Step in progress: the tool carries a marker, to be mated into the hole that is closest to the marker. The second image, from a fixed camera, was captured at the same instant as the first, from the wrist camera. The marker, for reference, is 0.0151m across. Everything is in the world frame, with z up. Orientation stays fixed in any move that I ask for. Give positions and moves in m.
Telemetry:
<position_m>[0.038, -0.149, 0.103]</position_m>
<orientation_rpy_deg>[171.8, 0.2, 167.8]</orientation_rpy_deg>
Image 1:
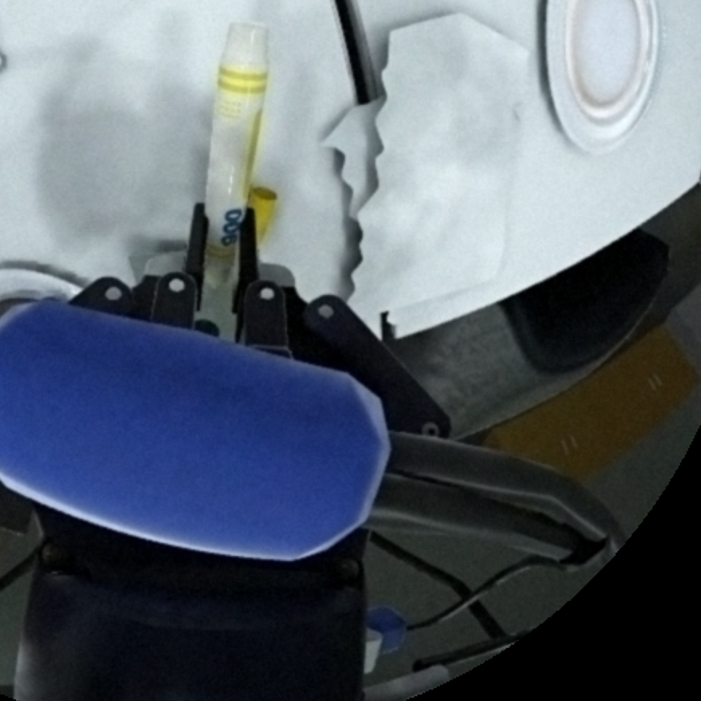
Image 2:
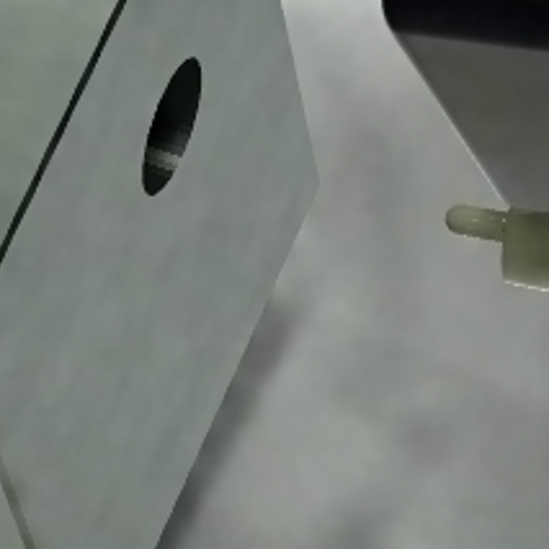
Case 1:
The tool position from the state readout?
[0.038, -0.149, 0.103]
